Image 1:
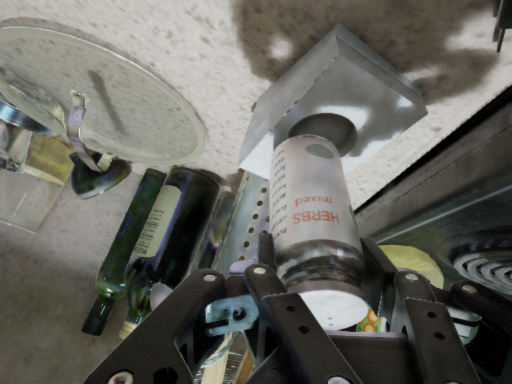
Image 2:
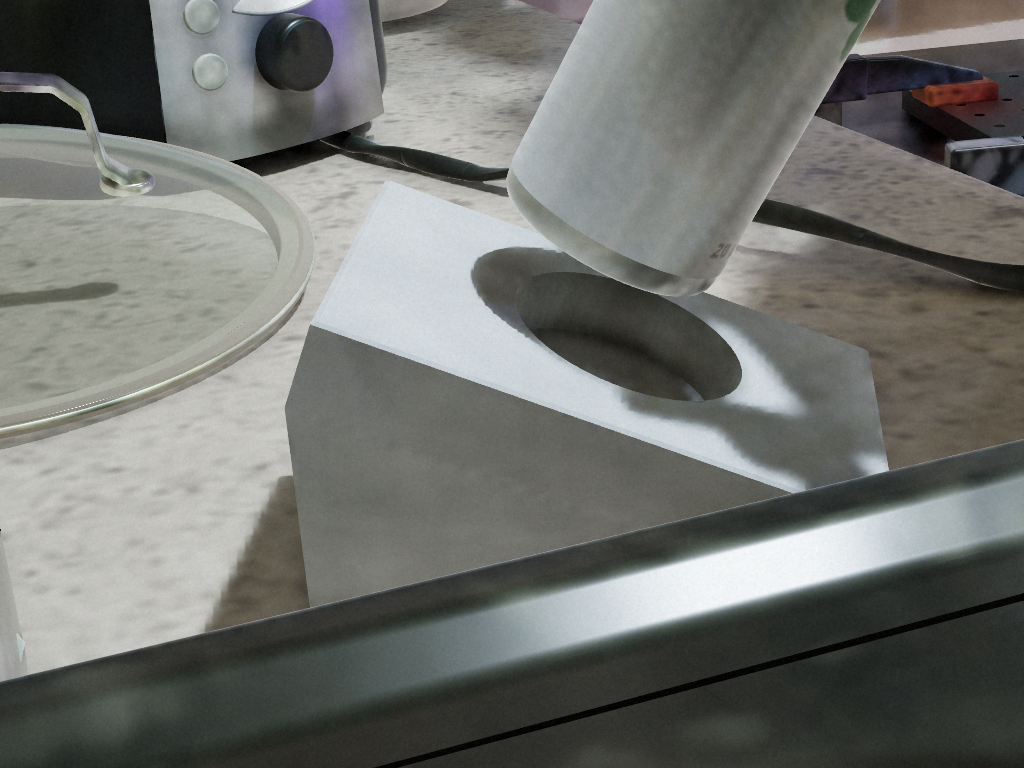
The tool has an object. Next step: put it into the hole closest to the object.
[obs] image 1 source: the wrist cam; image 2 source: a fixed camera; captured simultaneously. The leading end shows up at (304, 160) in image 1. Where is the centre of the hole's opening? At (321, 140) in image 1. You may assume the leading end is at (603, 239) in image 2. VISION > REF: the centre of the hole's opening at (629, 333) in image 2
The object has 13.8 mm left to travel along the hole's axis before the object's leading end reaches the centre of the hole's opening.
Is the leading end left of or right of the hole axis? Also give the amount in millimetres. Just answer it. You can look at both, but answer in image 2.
Left, 11.4 mm
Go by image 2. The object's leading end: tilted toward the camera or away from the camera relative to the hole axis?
Toward
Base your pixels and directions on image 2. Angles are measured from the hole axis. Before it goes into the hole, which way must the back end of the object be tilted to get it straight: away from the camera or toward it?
The back end must be tilted 5° toward the camera.
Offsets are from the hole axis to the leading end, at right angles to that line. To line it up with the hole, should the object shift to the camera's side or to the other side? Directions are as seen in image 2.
the camera's side
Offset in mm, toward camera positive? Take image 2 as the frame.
-6.1 mm
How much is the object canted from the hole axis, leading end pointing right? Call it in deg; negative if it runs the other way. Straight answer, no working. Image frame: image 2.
-7
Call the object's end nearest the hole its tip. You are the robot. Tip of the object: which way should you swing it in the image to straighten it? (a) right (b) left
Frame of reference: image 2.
a
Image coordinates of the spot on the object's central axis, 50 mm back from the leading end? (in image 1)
(310, 217)
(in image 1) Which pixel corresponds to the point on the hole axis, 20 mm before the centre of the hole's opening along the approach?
(324, 162)
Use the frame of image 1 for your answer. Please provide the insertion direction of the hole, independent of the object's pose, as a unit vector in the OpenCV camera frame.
[0.04, -0.80, 0.60]
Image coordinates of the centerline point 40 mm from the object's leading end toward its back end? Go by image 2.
(703, 58)
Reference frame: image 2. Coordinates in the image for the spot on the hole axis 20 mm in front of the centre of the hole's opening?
(665, 244)
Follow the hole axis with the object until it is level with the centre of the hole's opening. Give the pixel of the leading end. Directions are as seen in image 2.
(580, 300)
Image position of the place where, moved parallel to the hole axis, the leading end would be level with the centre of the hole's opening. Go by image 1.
(303, 145)
